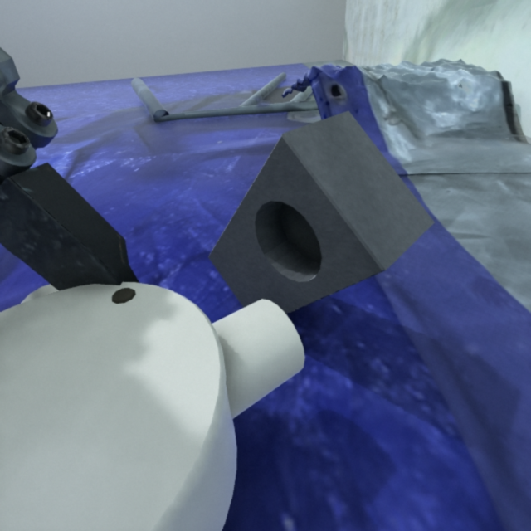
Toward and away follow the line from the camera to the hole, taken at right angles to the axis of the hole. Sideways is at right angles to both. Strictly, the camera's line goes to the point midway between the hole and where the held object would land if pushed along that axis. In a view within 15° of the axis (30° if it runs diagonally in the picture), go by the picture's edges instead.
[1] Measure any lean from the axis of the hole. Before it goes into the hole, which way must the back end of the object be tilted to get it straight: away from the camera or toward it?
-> The back end must be tilted 3° toward the camera.

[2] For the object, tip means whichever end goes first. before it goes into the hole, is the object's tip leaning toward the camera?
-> yes

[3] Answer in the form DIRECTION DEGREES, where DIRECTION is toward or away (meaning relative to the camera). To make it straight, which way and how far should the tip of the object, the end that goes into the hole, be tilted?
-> away 3

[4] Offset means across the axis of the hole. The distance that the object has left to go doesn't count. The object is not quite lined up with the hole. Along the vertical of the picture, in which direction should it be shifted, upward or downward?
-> Upward

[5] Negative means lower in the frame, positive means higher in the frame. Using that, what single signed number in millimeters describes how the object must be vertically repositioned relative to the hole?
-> +22.3 mm

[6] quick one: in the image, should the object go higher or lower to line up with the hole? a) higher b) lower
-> a

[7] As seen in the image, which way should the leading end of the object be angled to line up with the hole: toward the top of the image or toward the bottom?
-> top

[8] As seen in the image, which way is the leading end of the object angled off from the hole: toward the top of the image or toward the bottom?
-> bottom
